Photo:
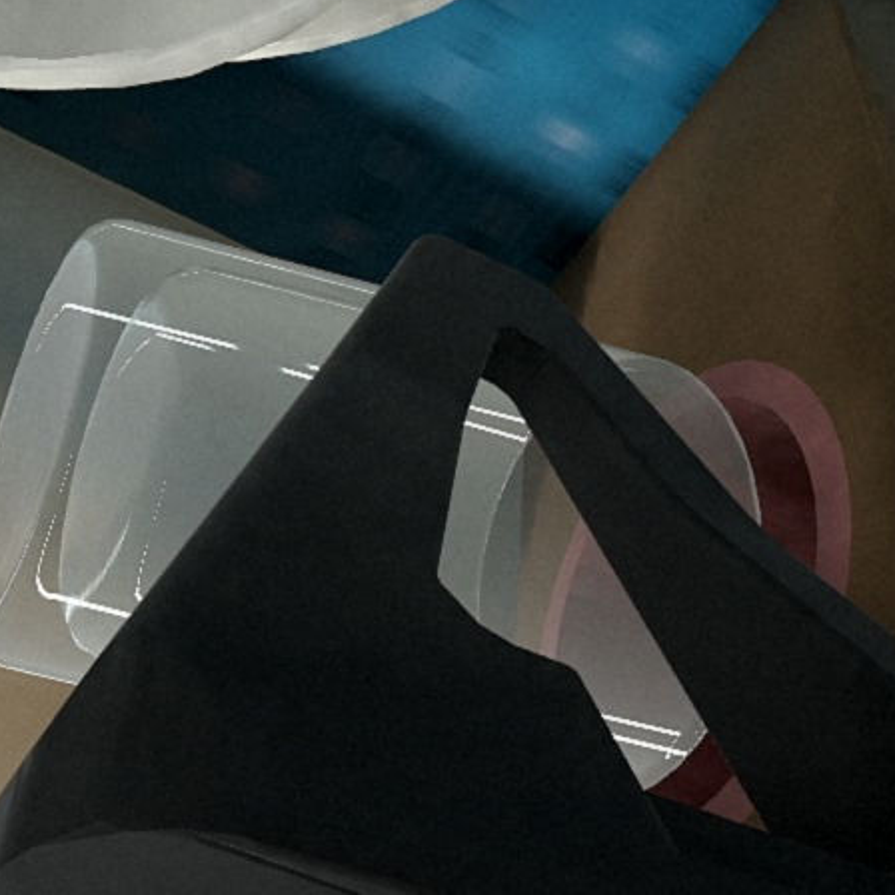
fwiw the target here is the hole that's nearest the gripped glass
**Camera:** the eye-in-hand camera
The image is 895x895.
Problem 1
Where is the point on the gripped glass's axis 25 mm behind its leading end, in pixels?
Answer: (399, 519)

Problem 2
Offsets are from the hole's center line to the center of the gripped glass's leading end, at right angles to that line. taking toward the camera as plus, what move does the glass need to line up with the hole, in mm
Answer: -0.9 mm

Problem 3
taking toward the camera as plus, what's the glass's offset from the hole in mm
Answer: +0.9 mm

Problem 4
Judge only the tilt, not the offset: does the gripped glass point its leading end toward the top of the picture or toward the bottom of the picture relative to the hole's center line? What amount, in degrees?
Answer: 5.7° up

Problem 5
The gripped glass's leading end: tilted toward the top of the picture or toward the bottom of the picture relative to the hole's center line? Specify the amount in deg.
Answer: 5.7° up

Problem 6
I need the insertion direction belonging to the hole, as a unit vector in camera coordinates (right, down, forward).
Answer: [0.91, 0.38, 0.17]

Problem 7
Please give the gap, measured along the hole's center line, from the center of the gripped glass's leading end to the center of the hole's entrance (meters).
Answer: 0.0094

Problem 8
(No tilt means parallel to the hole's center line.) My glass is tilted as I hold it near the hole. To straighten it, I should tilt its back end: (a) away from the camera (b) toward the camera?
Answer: a

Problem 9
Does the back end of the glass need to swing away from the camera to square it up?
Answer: Yes

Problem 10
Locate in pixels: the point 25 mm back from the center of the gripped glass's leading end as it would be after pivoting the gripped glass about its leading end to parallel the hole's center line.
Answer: (389, 489)

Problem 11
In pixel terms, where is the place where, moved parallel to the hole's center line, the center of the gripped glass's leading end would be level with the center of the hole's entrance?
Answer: (671, 598)

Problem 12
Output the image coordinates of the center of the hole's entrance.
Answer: (665, 602)

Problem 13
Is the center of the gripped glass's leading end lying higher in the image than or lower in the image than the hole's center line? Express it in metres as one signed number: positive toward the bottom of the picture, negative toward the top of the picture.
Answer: -0.0006

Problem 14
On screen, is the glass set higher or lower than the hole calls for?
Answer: higher

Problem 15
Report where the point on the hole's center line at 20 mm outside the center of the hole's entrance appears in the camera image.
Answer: (506, 540)

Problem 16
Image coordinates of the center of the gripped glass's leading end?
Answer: (597, 569)

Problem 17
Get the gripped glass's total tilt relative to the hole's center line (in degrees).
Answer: 13.1
